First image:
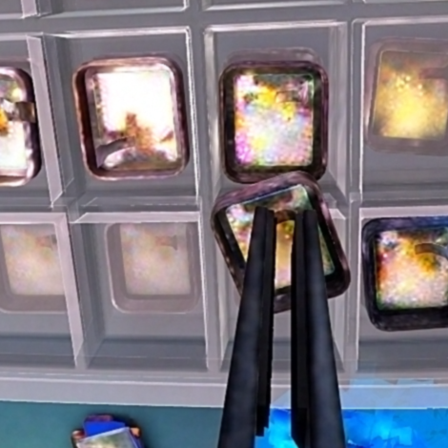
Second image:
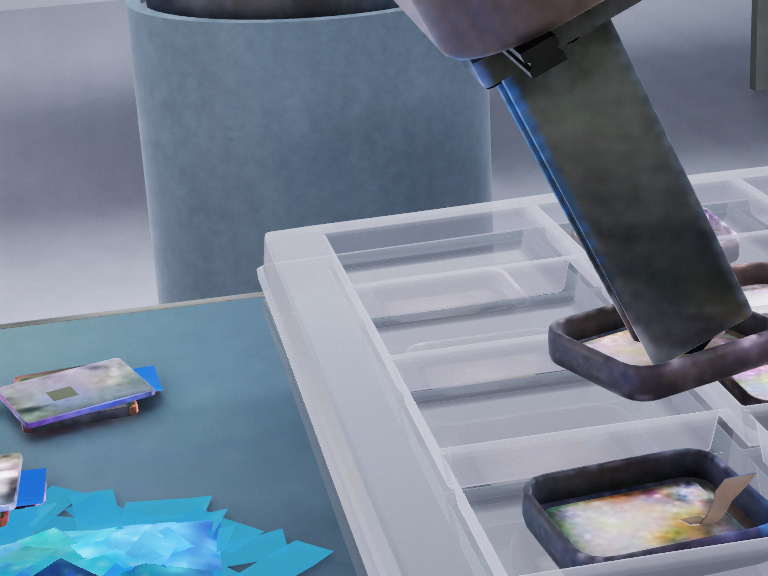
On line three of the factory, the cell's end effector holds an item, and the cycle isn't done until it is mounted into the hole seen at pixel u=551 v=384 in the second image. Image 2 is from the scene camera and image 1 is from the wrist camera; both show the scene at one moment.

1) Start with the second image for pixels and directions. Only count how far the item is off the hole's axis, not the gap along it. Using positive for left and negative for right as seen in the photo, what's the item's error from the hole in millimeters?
-26 mm
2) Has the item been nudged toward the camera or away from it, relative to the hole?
Away from it
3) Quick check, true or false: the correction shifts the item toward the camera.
True
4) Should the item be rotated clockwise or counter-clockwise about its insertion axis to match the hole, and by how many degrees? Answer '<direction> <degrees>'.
clockwise 19
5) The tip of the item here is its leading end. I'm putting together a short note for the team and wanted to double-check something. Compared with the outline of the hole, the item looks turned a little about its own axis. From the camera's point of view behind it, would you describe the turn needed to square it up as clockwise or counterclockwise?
Clockwise
